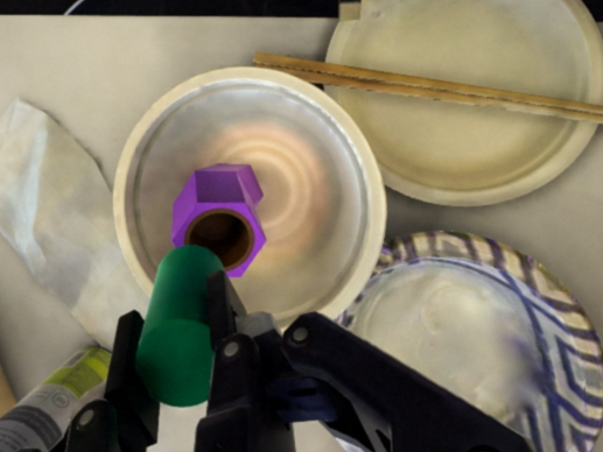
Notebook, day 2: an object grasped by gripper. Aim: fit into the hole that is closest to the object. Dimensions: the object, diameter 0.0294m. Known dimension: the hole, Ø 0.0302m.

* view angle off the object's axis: 25°
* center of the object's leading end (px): [191, 276]
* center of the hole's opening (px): [219, 240]
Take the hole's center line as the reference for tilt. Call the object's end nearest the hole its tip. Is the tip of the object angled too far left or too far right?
Too far right
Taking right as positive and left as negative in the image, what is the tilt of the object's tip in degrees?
2°
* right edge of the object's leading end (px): [224, 273]
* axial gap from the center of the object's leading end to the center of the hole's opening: 30.6 mm
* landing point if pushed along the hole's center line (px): [190, 242]
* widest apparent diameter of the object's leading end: 68 px
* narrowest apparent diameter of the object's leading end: 64 px
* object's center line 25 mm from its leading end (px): [188, 306]
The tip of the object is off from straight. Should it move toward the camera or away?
toward
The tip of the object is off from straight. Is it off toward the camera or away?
away
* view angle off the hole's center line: 29°
